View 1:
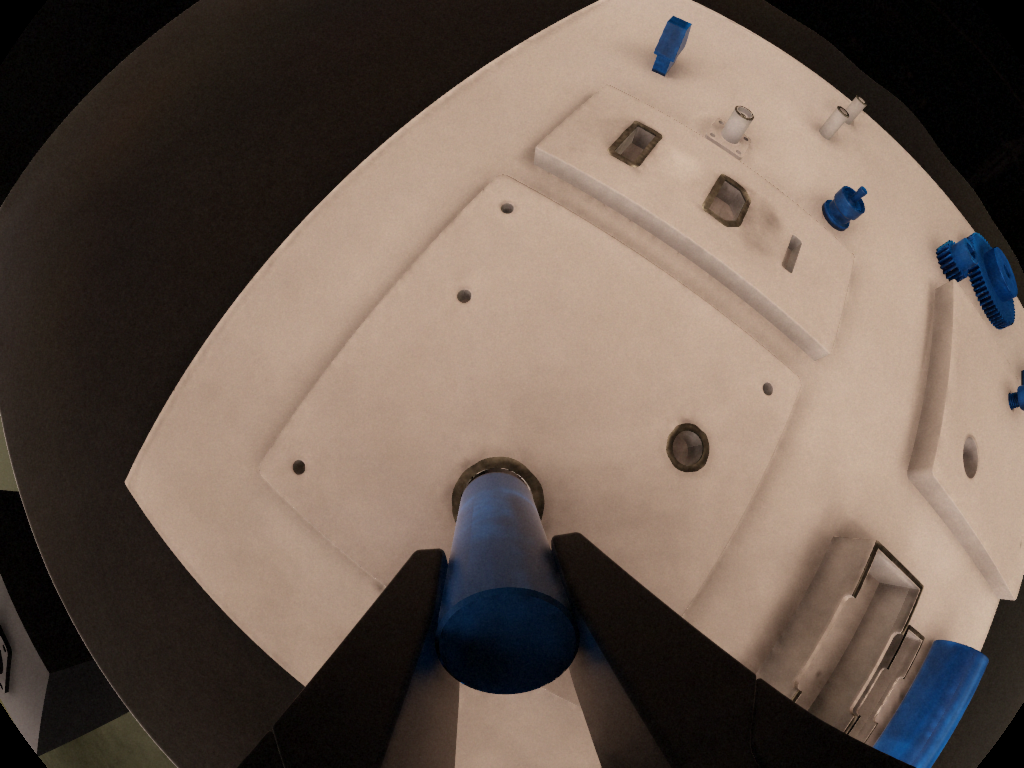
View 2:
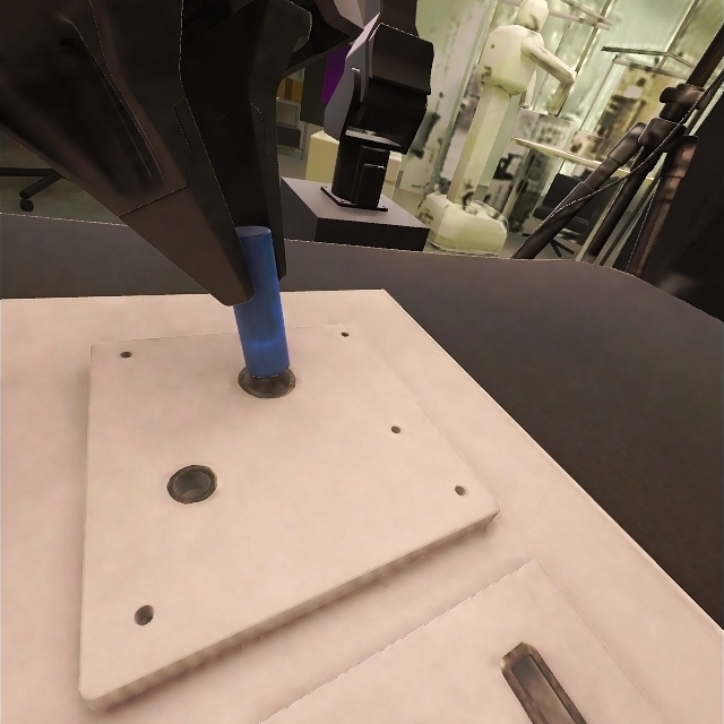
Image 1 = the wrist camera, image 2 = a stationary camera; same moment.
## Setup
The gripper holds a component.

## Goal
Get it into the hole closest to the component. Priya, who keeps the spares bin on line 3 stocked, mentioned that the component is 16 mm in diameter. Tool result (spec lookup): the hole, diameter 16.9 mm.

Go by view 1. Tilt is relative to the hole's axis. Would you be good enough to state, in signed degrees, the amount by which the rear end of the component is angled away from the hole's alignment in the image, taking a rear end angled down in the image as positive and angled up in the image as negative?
+15.4°
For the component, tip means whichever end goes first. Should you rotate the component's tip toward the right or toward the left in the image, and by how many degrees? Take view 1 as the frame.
Toward the right, 1.8°
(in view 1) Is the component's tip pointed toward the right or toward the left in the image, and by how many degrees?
Toward the left, 1.8°
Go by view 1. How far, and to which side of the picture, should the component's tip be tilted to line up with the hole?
1.8° to the right
